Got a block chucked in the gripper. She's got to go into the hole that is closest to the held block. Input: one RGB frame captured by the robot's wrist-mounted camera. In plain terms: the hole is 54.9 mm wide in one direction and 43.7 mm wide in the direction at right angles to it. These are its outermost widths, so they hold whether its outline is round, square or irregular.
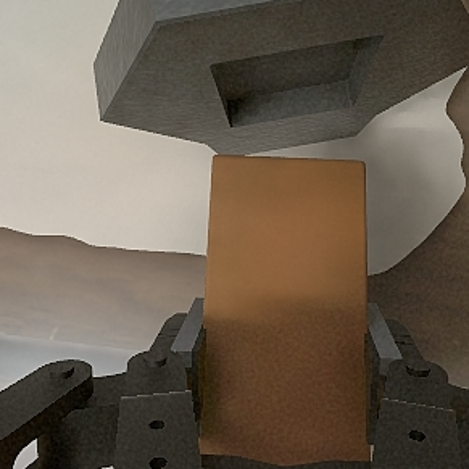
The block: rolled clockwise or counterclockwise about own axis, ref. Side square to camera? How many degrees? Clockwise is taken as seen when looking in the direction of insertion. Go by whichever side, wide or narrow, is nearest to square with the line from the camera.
0°
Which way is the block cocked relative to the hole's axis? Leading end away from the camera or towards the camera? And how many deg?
away, 7°
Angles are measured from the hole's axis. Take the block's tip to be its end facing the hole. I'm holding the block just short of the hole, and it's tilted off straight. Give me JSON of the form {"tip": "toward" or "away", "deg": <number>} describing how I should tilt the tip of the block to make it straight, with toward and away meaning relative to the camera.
{"tip": "toward", "deg": 7}
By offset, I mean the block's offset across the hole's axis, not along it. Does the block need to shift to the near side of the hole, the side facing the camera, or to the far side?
near
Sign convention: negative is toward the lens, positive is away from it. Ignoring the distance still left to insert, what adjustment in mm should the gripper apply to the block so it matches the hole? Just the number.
-13.8
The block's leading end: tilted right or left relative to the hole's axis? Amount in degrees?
right, 12°
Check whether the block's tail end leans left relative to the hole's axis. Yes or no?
yes
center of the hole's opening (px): (293, 89)
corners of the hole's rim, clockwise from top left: (208, 64), (384, 34), (353, 106), (230, 128)
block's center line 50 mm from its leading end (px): (279, 344)
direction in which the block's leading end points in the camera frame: [0.06, -0.97, 0.24]
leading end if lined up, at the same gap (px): (308, 171)
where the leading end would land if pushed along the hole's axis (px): (274, 108)
